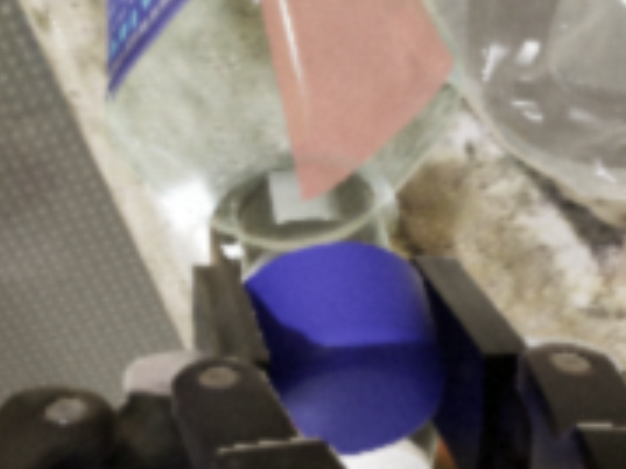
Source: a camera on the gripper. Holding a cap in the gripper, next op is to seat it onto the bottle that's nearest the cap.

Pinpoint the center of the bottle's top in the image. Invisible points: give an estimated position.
[320, 283]

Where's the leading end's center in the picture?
[326, 306]

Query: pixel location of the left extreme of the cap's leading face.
[231, 325]

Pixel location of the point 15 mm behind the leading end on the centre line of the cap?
[343, 384]

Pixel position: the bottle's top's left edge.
[245, 298]

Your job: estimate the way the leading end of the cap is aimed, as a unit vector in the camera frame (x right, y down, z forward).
[-0.06, -0.69, 0.72]

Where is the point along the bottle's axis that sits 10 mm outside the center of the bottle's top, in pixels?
[330, 330]

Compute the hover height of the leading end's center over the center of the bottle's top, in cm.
0.7 cm

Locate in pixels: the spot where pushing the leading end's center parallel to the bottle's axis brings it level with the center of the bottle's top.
[320, 275]

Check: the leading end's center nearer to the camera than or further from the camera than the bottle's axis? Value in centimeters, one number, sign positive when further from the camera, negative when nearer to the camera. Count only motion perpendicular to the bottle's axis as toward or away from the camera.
-0.2

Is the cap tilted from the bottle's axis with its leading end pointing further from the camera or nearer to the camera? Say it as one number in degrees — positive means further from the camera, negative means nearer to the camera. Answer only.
-1

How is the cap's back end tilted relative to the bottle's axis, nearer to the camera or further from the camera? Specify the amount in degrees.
Further, 1°

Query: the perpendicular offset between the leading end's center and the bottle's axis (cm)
0.2 cm
